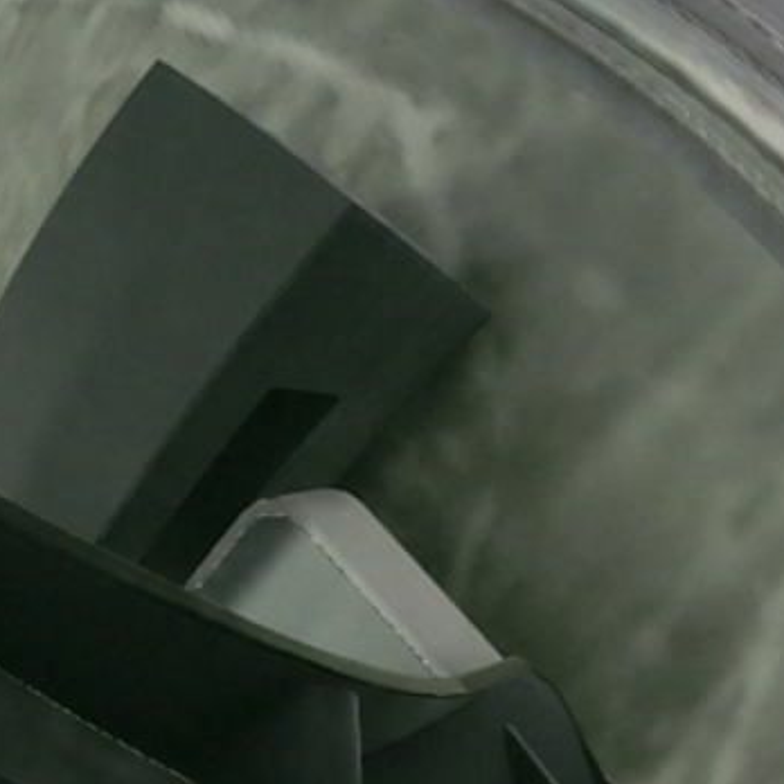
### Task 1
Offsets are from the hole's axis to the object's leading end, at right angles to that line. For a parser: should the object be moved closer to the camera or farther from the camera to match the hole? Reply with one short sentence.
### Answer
It should be moved closer to the camera.
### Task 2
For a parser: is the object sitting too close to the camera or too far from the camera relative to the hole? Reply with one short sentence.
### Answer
It is too far from the camera.
